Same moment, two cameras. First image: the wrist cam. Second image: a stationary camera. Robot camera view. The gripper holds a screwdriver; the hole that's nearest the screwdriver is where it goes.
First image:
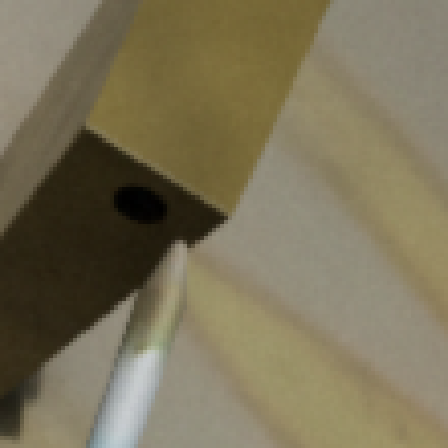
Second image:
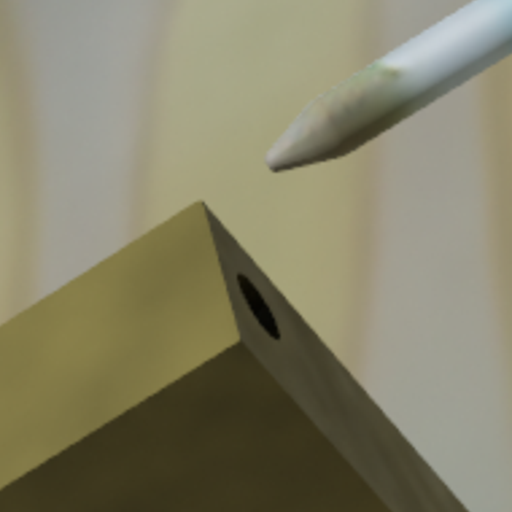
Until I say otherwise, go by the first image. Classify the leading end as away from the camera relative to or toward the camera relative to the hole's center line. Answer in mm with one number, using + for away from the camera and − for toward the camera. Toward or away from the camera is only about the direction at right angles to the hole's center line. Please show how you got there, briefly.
The first image: leading end at (180, 243), hole at (139, 205)
The second image: leading end at (268, 166), hole at (258, 306)
Let g be the gap along the axis, d the offset away from the first image's camera, and s the offset to the right in the first image
s ≈ 6.3 mm
In the first image it looks 1.9 mm out along the axis: 0.83 g + 0.55 d - 0.02 s = 1.9
In the second image it looks -9.8 mm across the axis (down is positive): 0.6 d - 0.8 s = -9.8
Solving: g = 7.7 mm, d = -7.9 mm
So: -7.9

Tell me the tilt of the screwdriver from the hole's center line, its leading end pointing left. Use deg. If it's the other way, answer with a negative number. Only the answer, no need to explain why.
7

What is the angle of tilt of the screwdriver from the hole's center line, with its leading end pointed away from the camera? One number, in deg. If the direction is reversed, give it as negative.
-9

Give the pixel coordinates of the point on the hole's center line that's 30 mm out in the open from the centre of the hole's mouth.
(39, 424)

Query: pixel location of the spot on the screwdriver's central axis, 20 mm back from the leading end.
(125, 417)

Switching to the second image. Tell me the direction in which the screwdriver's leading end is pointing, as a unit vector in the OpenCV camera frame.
[-0.84, 0.54, 0.05]

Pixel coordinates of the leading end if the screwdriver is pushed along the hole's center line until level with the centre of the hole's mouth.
(193, 213)

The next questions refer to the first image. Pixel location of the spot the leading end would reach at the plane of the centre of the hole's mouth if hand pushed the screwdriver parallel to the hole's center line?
(208, 182)
